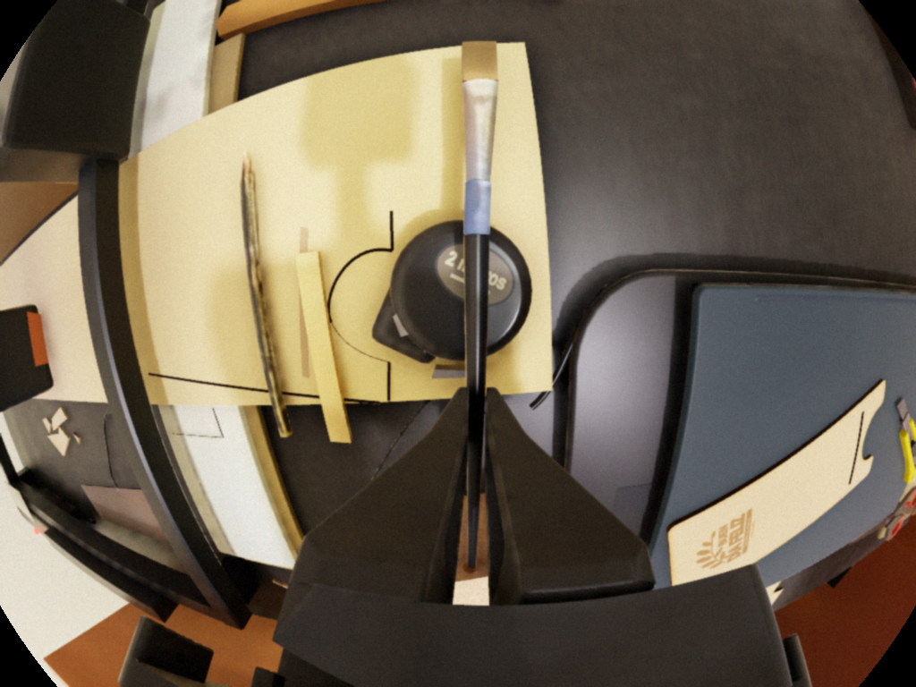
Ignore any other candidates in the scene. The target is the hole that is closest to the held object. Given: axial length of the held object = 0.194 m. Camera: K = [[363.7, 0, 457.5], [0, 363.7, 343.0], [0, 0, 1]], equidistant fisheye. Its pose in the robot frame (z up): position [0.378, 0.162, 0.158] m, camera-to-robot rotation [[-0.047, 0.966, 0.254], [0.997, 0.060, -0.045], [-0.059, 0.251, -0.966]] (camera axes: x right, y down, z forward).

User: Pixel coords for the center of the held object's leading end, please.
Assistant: [471, 565]
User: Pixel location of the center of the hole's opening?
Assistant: [470, 567]
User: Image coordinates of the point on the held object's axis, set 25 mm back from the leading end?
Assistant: [473, 522]
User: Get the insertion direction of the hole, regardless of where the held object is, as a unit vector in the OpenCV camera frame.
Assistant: [-0.01, 0.97, 0.25]
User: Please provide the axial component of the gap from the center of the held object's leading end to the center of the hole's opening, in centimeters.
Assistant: 0.1
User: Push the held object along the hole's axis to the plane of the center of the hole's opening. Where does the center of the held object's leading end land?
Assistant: [471, 567]
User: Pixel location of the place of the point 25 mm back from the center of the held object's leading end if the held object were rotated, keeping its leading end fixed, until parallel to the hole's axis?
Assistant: [473, 524]
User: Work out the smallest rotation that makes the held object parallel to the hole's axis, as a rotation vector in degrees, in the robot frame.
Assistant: [0, 2, 0]
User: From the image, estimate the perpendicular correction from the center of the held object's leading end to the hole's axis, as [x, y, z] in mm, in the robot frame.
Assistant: [0.0, -0.6, 0.0]
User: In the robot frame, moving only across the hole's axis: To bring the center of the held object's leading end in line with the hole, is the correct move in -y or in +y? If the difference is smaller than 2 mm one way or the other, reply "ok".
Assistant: ok
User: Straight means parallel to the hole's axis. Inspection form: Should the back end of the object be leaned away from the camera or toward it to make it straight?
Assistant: The back end should be leaned 2° toward the camera.
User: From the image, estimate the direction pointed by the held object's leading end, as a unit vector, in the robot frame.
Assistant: [1.00, 0.04, 0.04]
